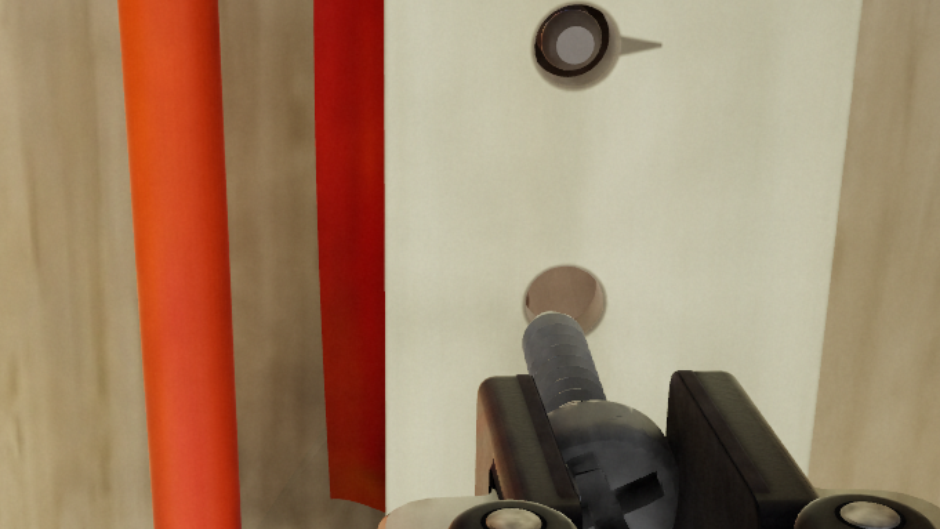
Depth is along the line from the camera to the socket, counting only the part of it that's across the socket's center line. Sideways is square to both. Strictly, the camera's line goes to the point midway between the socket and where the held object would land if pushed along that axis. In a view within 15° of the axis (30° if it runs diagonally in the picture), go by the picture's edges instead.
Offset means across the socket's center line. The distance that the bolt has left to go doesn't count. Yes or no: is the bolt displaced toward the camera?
Yes
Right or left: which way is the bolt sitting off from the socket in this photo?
left
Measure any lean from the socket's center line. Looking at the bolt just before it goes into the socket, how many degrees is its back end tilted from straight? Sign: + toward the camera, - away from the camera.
-4°
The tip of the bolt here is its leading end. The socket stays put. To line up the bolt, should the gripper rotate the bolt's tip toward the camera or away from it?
Rotate the tip 4° away from the camera.
